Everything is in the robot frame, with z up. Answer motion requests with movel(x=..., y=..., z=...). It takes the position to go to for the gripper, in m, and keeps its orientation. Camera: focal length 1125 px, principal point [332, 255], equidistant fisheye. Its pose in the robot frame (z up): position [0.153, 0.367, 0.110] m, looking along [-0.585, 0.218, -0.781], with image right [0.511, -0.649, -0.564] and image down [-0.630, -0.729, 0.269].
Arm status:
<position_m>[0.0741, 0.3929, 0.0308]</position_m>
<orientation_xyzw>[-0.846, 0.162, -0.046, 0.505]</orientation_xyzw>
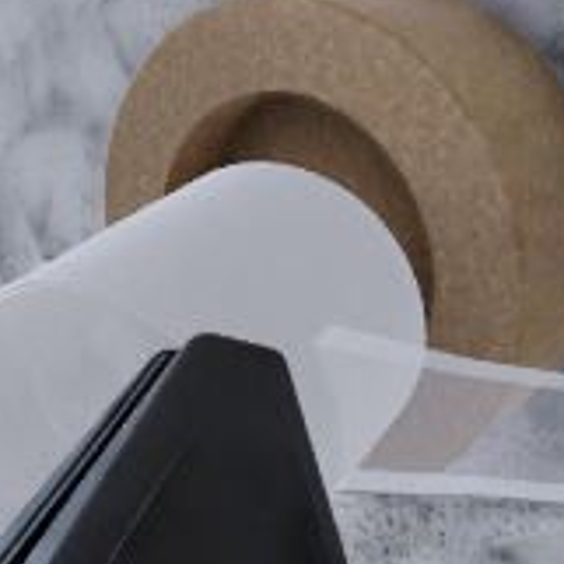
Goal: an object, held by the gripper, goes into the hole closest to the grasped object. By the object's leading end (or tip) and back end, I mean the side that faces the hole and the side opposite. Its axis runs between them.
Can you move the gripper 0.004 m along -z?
movel(x=0.0741, y=0.3929, z=0.0268)
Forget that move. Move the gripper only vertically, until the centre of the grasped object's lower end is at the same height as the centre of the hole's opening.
movel(x=0.0741, y=0.3929, z=0.0254)
